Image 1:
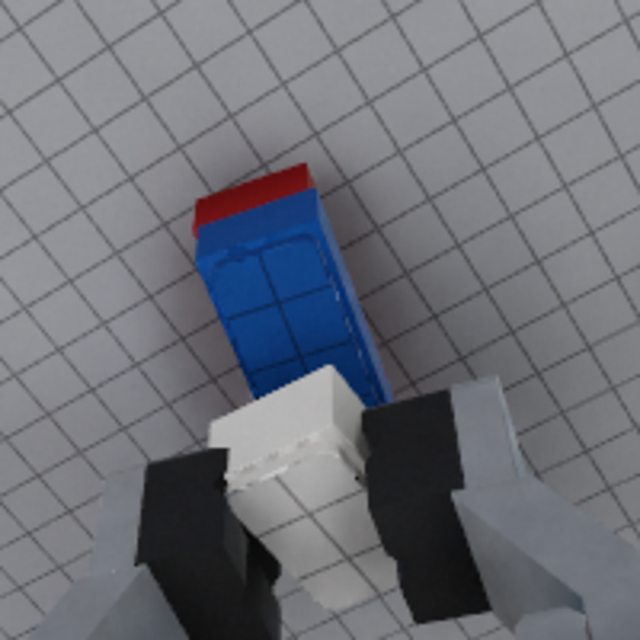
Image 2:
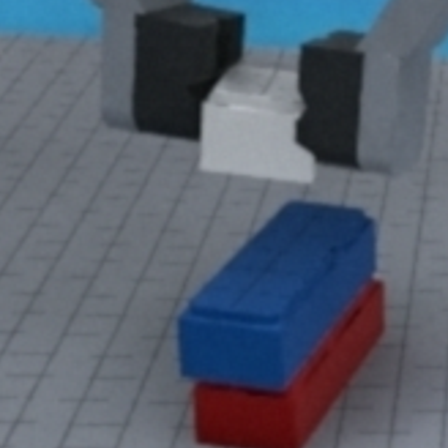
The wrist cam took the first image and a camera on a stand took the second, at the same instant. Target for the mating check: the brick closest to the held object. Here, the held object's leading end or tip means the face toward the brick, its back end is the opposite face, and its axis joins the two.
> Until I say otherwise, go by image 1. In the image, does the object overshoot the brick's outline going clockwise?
No.
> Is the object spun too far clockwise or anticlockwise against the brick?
anticlockwise
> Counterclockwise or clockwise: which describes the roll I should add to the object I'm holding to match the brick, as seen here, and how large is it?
Clockwise, 13°.
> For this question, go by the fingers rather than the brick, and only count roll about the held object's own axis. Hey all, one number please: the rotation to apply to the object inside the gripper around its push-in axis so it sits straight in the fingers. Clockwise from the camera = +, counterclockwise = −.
14°
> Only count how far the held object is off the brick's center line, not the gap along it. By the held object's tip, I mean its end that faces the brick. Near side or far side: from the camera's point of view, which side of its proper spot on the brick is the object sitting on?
Near side
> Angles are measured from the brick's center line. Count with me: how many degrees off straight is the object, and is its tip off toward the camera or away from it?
8 degrees, toward the camera.
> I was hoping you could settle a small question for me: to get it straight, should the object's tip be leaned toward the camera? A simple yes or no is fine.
No
